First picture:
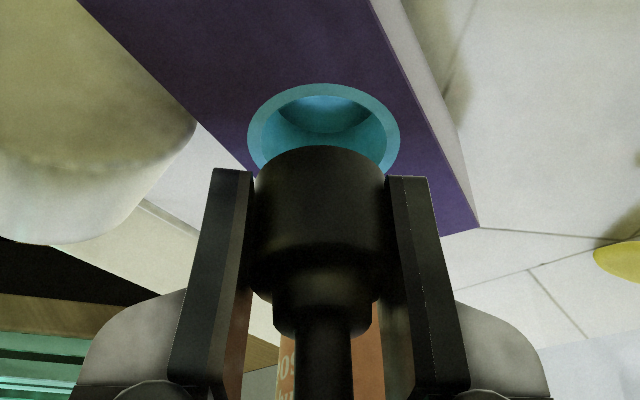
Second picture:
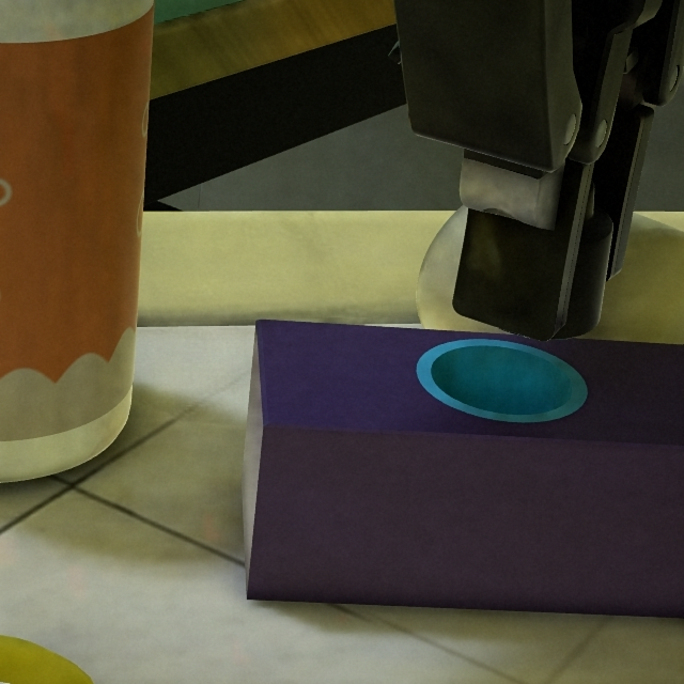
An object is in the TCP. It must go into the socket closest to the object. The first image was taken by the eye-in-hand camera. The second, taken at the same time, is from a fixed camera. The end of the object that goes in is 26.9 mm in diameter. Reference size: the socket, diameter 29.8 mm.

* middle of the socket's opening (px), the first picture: (323, 146)
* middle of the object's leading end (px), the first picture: (320, 190)
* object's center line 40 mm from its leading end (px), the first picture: (317, 398)
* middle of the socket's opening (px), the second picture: (501, 379)
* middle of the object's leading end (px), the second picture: (533, 309)
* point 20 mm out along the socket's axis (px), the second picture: (515, 292)
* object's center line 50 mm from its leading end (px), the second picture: (574, 74)
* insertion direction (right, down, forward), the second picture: [-0.10, 0.89, 0.45]
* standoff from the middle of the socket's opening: 17.3 mm
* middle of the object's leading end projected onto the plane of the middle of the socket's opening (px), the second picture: (521, 384)
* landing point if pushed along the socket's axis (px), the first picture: (322, 132)

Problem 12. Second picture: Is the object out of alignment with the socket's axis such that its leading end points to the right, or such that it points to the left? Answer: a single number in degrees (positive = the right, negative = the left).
-0.2

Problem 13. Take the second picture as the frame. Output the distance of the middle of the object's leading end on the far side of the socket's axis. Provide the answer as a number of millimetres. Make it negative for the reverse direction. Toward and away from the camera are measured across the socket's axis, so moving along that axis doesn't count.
-1.1

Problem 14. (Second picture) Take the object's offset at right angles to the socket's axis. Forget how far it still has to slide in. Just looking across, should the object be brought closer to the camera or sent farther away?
farther away

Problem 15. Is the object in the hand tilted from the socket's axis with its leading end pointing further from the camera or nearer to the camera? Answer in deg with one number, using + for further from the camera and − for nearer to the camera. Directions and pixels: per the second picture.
+1.2

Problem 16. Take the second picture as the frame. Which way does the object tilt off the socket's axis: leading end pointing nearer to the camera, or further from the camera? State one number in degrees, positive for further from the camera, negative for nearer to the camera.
+1.2

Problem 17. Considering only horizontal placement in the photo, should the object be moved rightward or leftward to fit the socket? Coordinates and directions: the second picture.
It should be moved leftward.

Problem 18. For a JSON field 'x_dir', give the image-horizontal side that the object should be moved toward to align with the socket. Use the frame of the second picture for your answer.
left

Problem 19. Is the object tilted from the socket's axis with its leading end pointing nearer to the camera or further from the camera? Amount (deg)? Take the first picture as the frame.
further, 0.5°

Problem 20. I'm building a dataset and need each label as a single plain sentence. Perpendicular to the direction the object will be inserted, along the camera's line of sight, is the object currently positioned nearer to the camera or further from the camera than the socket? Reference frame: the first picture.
It is positioned nearer to the camera.

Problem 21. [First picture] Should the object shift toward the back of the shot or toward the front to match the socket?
Toward the back
